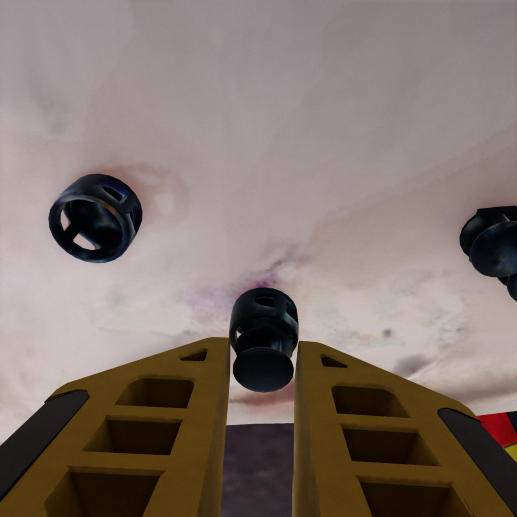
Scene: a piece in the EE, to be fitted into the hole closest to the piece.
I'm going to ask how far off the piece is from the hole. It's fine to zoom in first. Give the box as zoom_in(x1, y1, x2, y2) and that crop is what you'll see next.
zoom_in(220, 290, 330, 400)
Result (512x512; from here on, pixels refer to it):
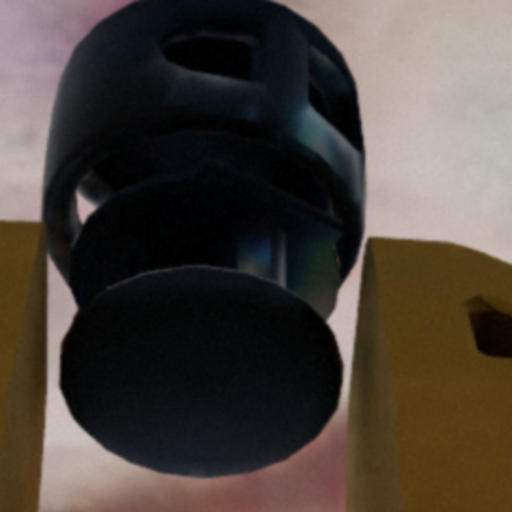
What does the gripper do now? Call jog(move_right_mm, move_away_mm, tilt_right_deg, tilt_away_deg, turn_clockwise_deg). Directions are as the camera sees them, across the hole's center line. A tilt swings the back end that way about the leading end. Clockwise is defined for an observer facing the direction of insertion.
jog(-0.2, 0.0, 0, -1, 0)
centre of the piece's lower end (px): (204, 266)
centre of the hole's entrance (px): (201, 236)
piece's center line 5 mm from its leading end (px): (201, 345)
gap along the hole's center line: 2 mm
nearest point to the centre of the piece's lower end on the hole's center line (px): (199, 266)
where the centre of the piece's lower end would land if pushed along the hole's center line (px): (206, 236)
